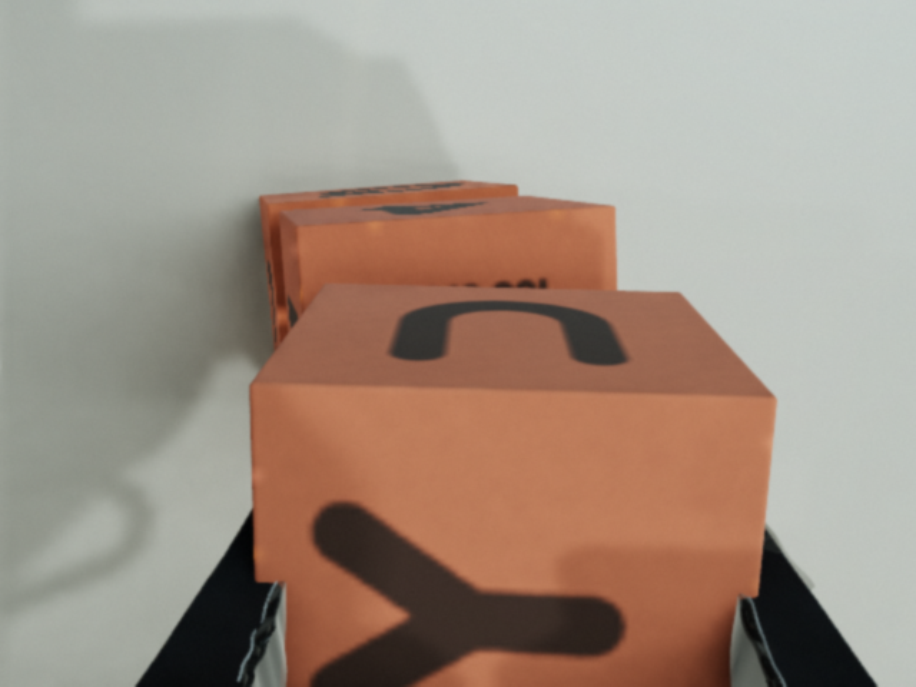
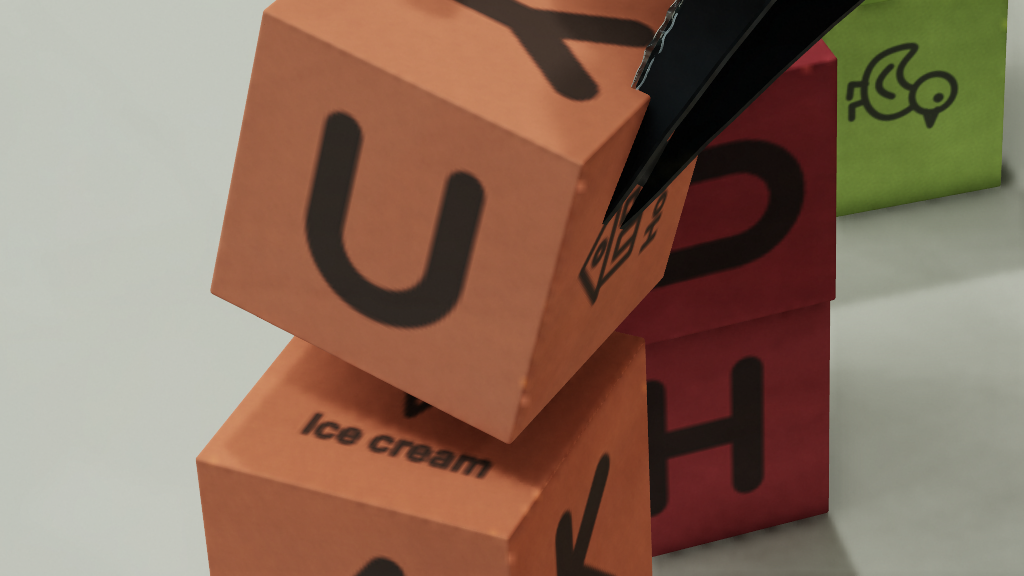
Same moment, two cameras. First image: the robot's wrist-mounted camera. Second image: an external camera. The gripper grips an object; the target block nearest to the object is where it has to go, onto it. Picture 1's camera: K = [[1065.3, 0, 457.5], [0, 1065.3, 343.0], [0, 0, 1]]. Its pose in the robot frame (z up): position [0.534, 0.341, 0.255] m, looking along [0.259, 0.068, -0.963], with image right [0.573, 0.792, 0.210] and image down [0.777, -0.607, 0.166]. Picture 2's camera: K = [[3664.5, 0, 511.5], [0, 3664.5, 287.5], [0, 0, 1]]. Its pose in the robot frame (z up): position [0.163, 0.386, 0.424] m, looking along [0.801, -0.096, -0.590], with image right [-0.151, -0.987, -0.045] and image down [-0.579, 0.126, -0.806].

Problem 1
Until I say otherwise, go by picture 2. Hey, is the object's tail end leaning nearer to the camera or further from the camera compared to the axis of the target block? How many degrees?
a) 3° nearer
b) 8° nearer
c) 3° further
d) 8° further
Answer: a

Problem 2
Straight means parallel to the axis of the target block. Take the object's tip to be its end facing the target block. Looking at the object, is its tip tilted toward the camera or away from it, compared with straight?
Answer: away

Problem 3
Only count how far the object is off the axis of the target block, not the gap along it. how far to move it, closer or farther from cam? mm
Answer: closer, 8.3 mm

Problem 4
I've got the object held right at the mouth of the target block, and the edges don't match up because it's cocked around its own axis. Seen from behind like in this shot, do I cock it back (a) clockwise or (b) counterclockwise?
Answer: b

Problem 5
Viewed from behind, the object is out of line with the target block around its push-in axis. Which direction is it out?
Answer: Clockwise

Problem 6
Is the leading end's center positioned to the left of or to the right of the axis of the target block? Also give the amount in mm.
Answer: Right, 3.6 mm
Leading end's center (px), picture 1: [496, 455]
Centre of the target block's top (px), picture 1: [468, 376]
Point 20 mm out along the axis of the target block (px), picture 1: [501, 404]
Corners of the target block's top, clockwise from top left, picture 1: [293, 224], [618, 203], [624, 511], [318, 549]
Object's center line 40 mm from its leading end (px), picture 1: [502, 585]
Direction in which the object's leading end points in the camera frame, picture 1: [0.02, -0.25, 0.97]
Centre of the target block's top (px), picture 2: [423, 396]
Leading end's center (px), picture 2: [441, 285]
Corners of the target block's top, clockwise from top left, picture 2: [346, 266], [648, 336], [509, 540], [191, 458]
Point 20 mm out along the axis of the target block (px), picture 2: [415, 285]
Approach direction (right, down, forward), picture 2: [0.05, 0.81, 0.59]
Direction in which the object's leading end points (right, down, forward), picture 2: [-0.20, 0.77, 0.61]
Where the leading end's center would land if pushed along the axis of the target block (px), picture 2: [446, 359]
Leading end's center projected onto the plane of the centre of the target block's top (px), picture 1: [475, 432]

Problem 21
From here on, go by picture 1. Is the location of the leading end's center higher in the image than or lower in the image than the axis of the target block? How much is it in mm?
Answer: Lower, 9.0 mm

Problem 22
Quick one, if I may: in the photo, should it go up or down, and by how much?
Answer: Up, 9.0 mm

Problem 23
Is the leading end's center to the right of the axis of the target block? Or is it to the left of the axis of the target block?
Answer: Right

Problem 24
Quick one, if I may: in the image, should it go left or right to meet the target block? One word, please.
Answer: left
